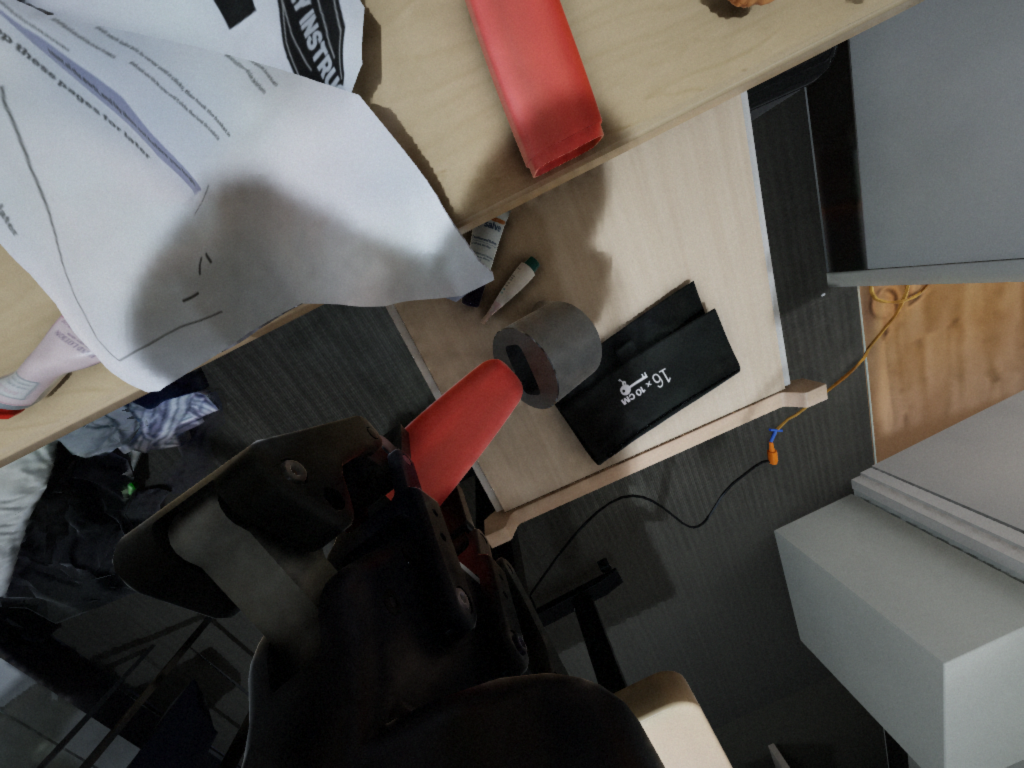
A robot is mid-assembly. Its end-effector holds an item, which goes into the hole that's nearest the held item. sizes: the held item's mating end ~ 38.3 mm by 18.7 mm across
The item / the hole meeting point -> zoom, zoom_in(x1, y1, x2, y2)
zoom_in(290, 250, 600, 560)
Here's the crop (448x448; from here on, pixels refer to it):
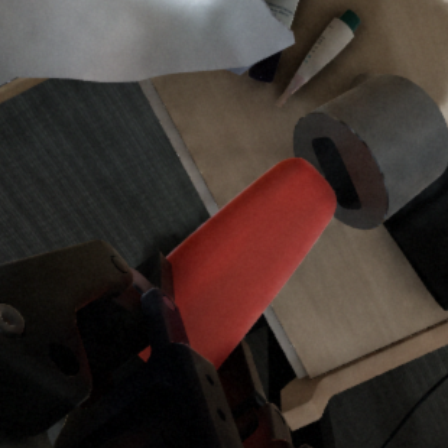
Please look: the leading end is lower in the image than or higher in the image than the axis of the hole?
higher
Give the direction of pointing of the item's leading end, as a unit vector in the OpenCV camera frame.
[0.58, -0.65, 0.49]
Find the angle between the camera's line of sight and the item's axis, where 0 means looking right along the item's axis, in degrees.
59.2
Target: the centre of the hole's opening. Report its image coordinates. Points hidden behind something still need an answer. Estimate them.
[336, 174]
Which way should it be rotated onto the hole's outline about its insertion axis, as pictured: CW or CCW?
CW
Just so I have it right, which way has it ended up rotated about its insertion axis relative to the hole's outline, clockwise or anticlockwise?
Anticlockwise
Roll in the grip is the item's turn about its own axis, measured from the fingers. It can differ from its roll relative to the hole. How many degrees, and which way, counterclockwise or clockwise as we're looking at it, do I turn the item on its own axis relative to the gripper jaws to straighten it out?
14.8 degrees clockwise
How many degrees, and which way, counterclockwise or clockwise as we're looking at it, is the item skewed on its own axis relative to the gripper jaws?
14.8 degrees counterclockwise
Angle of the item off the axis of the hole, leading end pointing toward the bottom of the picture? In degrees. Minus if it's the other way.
-12.0
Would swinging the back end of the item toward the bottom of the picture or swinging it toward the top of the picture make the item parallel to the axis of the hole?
up
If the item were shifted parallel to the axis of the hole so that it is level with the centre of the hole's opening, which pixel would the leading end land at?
[327, 168]
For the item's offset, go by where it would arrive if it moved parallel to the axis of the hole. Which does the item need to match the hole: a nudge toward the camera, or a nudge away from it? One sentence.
It needs a nudge toward the camera.
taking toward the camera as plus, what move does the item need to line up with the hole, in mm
+3.3 mm
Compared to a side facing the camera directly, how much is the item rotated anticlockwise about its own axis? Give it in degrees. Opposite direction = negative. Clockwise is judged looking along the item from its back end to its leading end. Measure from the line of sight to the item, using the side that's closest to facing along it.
-10.0
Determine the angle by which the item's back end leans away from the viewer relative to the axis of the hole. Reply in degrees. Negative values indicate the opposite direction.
-1.2
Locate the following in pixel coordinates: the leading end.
[316, 175]
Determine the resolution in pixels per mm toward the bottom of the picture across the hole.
2.1
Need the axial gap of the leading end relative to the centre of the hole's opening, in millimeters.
7.6
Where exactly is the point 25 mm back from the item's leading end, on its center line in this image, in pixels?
[284, 210]
